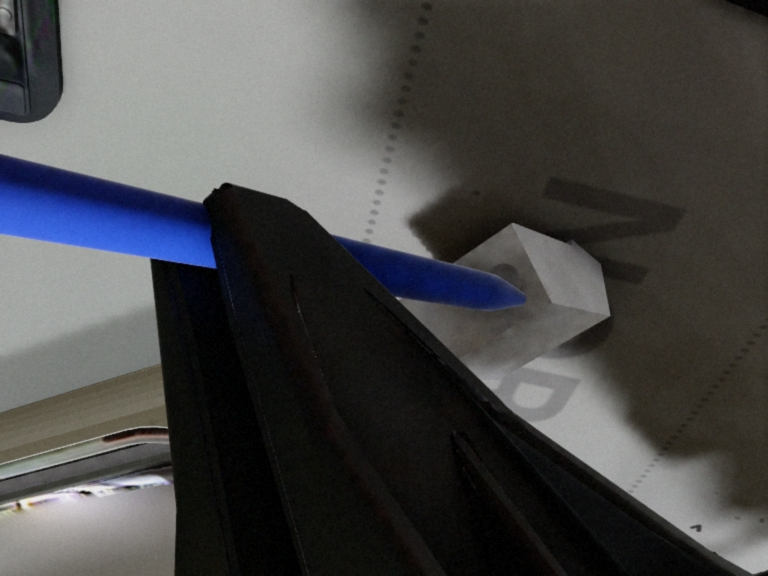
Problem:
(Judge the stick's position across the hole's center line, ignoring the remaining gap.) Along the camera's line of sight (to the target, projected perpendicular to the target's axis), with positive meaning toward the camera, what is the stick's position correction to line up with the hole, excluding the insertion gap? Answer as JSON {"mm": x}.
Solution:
{"mm": -7.6}
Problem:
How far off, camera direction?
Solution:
7.6 mm too close to the camera.
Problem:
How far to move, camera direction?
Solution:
7.6 mm away from the camera.
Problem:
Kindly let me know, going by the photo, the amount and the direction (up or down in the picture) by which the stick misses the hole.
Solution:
Down, 1.7 mm
